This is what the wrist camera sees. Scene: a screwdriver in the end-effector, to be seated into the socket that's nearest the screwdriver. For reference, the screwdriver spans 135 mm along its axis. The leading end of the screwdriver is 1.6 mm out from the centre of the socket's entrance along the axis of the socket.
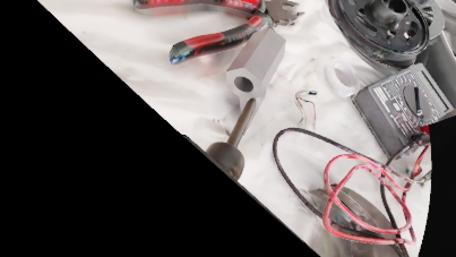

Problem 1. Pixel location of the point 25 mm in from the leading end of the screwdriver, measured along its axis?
(241, 123)
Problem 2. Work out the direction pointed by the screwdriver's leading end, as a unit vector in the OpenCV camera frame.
[0.38, -0.58, 0.73]
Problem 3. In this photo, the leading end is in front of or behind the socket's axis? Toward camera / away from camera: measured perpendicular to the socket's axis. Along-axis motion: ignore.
Behind
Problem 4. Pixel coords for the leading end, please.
(254, 98)
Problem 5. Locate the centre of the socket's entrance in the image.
(243, 84)
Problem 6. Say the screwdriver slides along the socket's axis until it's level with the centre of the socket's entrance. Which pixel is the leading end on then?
(255, 96)
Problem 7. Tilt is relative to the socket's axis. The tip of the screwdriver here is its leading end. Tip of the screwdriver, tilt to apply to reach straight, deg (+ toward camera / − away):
9°
